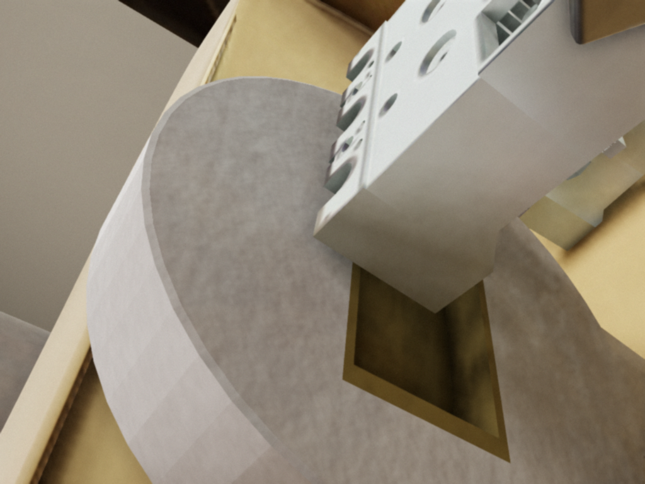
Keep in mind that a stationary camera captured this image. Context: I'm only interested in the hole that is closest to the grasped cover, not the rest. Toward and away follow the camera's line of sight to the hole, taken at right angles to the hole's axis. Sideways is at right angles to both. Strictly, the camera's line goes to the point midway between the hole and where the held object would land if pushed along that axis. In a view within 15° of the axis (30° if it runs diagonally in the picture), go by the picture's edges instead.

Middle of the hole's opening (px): (423, 271)
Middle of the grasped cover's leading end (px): (386, 171)
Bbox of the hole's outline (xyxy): [353, 152, 499, 438]
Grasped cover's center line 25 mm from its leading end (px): (456, 104)
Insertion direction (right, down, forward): [-0.53, 0.64, 0.56]
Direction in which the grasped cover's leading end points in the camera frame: [-0.58, 0.55, 0.59]
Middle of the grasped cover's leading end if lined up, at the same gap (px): (437, 257)
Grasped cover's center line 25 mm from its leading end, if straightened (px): (450, 95)
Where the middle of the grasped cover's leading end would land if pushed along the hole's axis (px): (373, 186)
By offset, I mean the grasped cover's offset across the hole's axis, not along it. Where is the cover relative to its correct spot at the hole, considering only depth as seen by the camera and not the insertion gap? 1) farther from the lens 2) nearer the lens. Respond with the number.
1
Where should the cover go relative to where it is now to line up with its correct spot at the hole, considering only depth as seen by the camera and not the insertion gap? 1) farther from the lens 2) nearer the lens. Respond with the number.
2
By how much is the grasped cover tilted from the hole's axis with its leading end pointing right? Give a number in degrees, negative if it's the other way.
-5
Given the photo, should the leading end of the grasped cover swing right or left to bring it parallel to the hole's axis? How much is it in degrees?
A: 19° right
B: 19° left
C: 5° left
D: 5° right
D
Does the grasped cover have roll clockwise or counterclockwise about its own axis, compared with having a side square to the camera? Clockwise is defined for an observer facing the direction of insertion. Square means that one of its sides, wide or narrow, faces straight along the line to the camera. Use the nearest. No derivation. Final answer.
Counterclockwise
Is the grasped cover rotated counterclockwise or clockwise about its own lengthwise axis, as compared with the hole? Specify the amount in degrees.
1° counterclockwise
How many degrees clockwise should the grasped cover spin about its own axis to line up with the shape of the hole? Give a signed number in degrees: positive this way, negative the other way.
1
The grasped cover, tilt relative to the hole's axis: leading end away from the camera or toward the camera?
Away
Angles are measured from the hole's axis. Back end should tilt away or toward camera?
away
